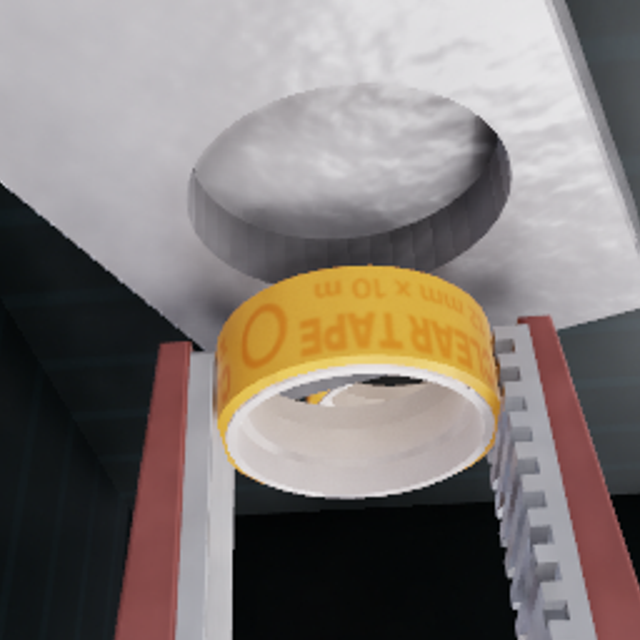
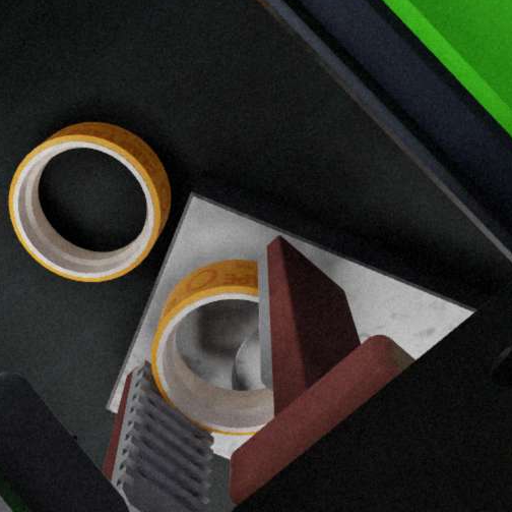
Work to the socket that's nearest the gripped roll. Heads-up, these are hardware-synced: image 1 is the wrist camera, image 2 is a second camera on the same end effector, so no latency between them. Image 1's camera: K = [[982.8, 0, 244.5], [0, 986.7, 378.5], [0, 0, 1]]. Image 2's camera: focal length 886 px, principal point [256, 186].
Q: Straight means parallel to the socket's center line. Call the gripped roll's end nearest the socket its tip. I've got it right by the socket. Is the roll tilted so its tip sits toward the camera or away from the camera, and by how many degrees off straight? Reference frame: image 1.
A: Tip away from the camera, 4°
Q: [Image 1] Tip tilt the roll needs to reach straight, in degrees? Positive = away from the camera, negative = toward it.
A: -4°
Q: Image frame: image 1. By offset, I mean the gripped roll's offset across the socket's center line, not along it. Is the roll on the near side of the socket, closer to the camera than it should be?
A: No
